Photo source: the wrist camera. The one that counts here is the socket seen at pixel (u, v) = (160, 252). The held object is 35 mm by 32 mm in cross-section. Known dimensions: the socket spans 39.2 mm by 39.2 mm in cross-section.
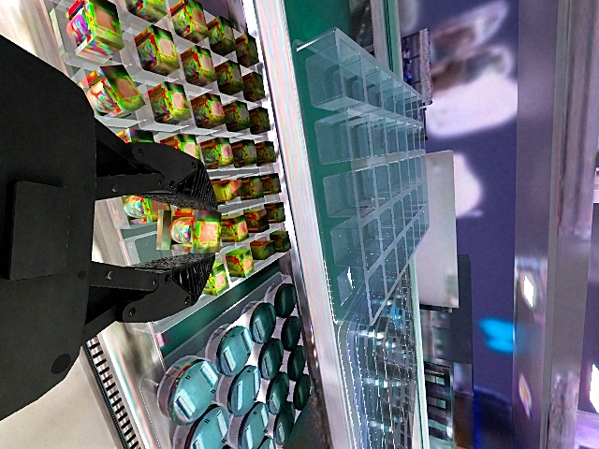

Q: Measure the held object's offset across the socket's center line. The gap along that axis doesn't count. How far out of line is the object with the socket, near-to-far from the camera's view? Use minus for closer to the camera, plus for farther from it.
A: -8 mm

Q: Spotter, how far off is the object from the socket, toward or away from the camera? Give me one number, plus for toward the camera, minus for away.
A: +8 mm

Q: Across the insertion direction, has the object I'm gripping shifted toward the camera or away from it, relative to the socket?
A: It has shifted toward the camera.

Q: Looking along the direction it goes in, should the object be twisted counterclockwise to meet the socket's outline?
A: Yes.

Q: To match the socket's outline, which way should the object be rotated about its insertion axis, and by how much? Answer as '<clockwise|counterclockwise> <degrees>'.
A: counterclockwise 16

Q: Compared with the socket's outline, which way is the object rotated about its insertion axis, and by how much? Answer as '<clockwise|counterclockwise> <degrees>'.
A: clockwise 16

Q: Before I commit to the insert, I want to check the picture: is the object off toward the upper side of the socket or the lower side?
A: It's off toward the upper side in the picture.

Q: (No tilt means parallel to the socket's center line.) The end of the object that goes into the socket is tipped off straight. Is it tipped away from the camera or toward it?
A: away

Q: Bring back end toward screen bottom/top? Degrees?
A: Toward screen top, 4°
